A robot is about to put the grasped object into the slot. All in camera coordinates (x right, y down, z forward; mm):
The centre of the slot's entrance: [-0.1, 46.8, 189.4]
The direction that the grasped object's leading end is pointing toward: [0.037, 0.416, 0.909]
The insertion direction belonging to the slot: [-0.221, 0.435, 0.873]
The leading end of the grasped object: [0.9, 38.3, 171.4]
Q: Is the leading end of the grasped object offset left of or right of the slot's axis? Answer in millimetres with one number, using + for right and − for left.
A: -3.5
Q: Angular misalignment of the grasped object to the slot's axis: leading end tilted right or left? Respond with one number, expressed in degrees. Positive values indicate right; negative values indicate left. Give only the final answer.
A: +15
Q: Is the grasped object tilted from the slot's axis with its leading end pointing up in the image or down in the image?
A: up
